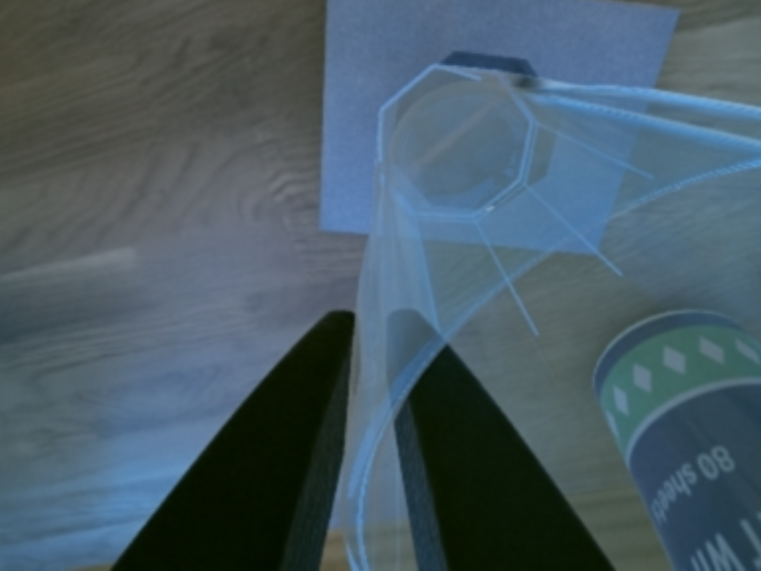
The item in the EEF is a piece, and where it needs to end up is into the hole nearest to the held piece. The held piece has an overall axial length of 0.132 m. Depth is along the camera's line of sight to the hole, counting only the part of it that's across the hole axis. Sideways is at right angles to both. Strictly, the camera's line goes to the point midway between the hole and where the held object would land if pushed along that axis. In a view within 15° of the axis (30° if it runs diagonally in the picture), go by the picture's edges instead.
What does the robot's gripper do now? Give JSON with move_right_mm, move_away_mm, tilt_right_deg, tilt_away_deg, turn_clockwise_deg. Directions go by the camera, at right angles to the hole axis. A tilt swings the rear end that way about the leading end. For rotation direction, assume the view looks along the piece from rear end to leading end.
{"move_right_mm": 8.8, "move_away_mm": 4.3, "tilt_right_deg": -8, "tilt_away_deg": 1, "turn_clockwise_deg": 0}

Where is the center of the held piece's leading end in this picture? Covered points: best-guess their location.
(453, 145)

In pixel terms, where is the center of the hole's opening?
(475, 137)

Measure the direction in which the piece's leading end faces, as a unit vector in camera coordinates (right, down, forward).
[-0.13, -0.37, 0.92]

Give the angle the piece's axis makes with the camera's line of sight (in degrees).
21

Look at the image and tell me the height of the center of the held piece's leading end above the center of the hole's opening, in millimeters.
12

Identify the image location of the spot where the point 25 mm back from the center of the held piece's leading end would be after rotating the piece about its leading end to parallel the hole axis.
(461, 172)

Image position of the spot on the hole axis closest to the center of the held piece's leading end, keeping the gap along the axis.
(479, 147)

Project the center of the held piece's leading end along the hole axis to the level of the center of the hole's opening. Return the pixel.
(451, 135)
